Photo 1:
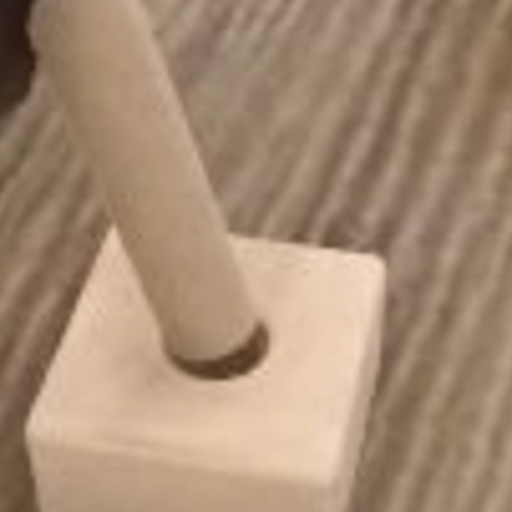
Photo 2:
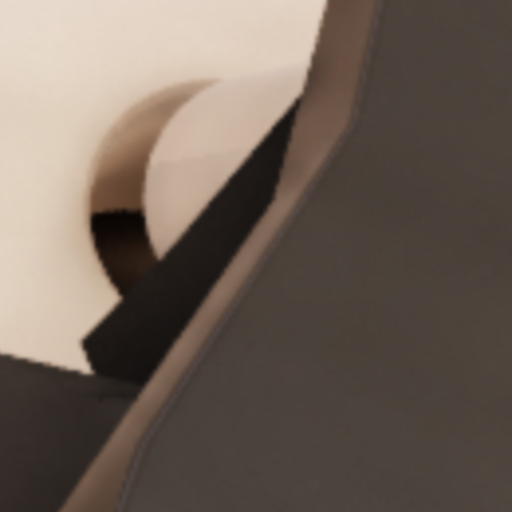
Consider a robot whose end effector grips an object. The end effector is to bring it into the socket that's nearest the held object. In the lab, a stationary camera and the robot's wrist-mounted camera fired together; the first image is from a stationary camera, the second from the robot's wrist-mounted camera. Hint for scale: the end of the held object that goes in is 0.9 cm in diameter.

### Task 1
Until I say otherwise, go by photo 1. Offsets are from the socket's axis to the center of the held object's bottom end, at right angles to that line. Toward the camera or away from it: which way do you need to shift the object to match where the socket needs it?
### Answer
Away

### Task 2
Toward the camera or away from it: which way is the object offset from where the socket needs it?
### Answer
Toward

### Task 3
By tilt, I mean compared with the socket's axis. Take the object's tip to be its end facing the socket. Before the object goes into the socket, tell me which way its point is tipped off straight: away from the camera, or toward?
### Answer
Toward

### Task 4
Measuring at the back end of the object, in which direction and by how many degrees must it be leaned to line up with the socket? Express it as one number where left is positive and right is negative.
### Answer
-15°
